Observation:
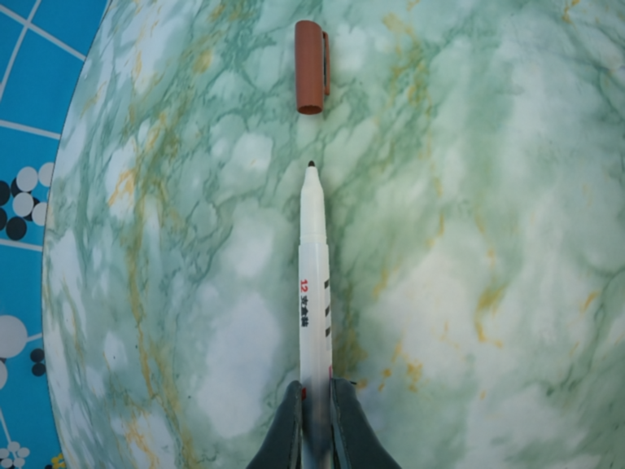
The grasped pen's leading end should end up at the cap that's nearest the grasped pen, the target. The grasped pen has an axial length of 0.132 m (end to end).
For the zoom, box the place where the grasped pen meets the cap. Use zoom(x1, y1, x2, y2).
zoom(210, 90, 390, 270)
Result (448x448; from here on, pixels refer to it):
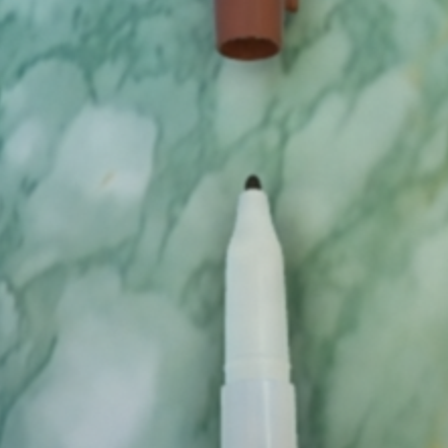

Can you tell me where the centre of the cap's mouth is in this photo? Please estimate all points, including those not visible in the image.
x=249, y=49

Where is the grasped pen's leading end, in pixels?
x=252, y=175

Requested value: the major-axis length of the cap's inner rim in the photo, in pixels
60 px

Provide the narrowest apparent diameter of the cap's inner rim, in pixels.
22 px

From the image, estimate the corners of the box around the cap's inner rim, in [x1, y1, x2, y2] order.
[219, 37, 279, 59]

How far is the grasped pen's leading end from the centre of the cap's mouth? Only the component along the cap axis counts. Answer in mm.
20.8 mm

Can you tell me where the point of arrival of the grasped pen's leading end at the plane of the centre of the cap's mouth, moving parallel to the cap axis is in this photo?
x=250, y=48

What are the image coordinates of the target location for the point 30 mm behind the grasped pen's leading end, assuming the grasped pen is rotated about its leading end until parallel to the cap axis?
x=256, y=375

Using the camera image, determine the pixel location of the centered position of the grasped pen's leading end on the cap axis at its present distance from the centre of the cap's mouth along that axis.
x=251, y=176

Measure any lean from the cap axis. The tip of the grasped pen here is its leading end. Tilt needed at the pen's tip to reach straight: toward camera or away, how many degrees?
Toward, 15°

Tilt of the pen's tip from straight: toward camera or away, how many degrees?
Away, 15°
